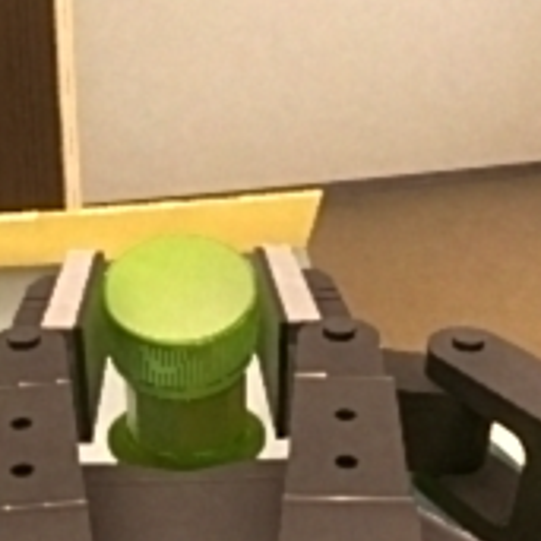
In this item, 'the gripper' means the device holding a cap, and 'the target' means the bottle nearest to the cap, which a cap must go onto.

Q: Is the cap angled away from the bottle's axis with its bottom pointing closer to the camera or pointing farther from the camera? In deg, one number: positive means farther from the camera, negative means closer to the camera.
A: 26
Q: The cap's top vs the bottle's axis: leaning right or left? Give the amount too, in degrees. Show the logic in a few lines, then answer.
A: Bottom at [181, 338]
10 mm back along its center line: [180, 305]
If it were straight, that would be at [180, 291]
The difference has a component of 0.3 px left
At about 5.19 px/mm, that's 0.3 / 5.19 = 0.1 mm
Its top leans asin(0.1 / 10) = 1° that way, so its bottom points right
Answer: left, 1°
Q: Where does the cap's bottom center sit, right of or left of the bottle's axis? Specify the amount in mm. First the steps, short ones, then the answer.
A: Bottom at [181, 338], bottle at [185, 374]
Gap along the axis ≈ 8.0 mm
Pushed straight on, it lands at [182, 373]
Its miss has a component of 2.4 px left
Scale that way ≈ 4.94 px/mm
Offset = 2.4 / 4.94 = 0.5 mm
Answer: left, 0.5 mm
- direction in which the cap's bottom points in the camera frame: [0.04, 0.78, 0.62]
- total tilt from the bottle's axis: 26°
